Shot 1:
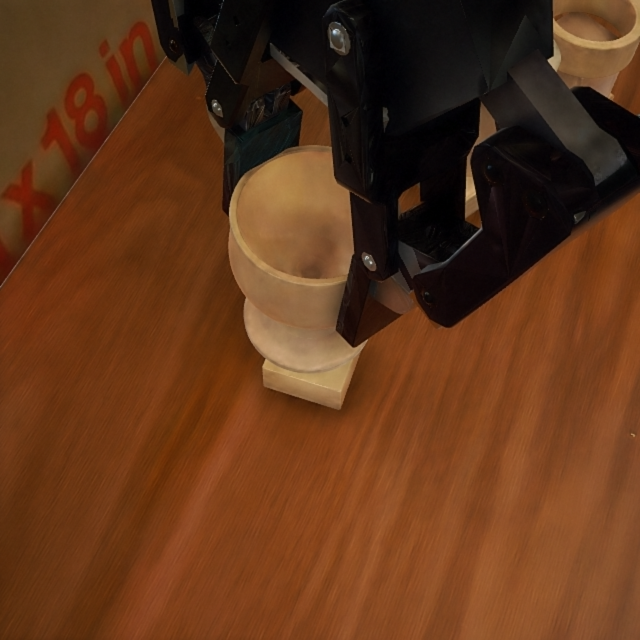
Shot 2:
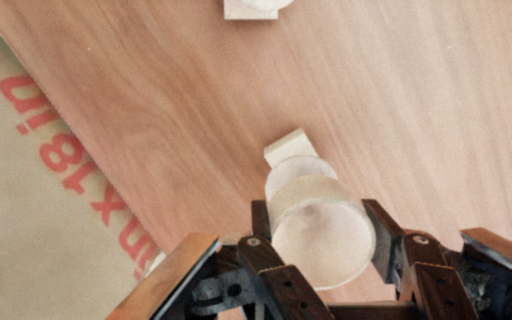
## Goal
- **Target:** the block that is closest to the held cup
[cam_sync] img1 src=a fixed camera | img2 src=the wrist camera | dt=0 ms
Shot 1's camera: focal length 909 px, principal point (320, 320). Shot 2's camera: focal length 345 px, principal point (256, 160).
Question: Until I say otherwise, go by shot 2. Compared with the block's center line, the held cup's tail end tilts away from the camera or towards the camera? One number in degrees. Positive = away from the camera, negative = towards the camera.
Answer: 0
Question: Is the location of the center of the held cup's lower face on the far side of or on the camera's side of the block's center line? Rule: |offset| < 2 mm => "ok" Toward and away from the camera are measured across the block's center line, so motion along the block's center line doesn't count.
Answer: Far side
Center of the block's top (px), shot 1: (314, 344)
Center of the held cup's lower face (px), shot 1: (308, 317)
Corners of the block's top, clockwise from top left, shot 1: (289, 298), (367, 322), (342, 392), (260, 367)
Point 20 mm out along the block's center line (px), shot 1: (316, 315)
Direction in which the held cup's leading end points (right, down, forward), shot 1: [-0.05, 0.49, 0.87]
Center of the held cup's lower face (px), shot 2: (301, 186)
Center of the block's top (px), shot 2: (294, 163)
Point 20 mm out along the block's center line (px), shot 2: (298, 176)
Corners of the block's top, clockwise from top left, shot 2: (263, 156), (303, 133), (325, 170), (286, 191)
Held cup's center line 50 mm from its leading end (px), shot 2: (318, 237)
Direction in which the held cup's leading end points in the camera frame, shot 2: [-0.03, -0.37, 0.93]
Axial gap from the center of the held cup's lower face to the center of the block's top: 2.48 cm
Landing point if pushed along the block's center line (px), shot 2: (296, 169)
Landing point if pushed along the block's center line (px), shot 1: (307, 353)
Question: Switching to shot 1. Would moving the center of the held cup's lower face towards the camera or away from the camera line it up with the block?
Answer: Away
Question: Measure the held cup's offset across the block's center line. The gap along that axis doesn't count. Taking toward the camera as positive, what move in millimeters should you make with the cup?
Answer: -3.9 mm
